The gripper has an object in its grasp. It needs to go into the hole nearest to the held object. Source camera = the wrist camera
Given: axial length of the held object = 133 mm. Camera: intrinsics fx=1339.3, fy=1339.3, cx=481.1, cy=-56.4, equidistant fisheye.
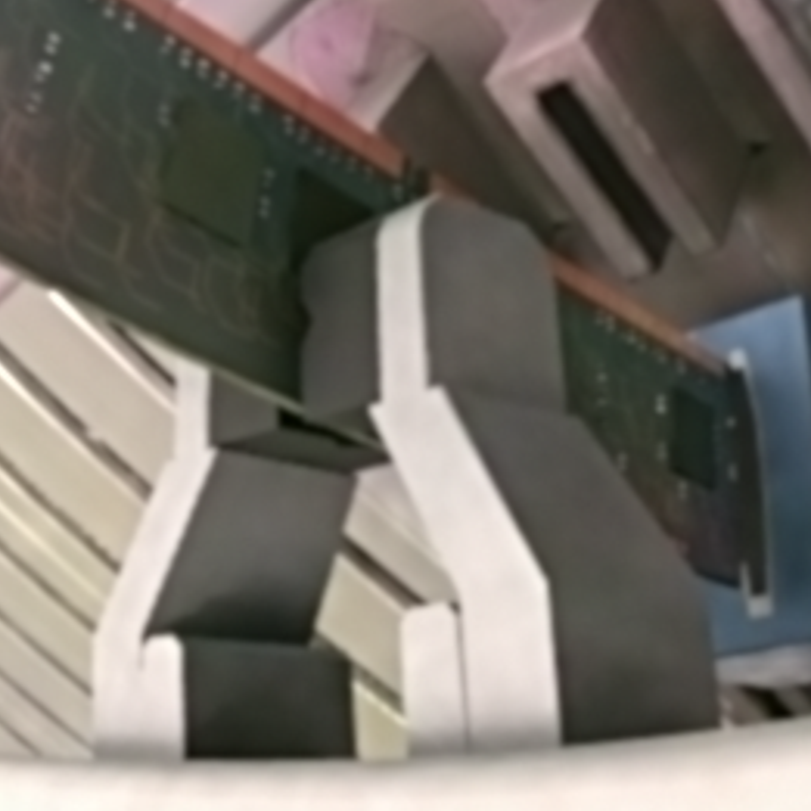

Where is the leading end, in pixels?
(735, 474)
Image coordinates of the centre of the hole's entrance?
(748, 479)
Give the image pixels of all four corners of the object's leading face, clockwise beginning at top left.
(726, 368), (734, 366), (743, 588), (734, 589)
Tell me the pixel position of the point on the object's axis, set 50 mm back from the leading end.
(475, 342)
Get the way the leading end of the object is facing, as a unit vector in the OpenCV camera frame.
[0.65, 0.54, 0.54]
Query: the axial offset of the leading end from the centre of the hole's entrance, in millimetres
3 mm
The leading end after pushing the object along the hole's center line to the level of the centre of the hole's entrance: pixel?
(748, 479)
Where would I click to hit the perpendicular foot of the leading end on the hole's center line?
(735, 475)
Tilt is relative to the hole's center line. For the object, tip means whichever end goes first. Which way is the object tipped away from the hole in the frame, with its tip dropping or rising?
dropping
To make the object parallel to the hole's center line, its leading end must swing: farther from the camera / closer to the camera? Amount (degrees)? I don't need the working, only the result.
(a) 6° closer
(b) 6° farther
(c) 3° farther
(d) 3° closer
c
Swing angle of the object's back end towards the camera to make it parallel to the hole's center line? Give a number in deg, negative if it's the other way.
+3
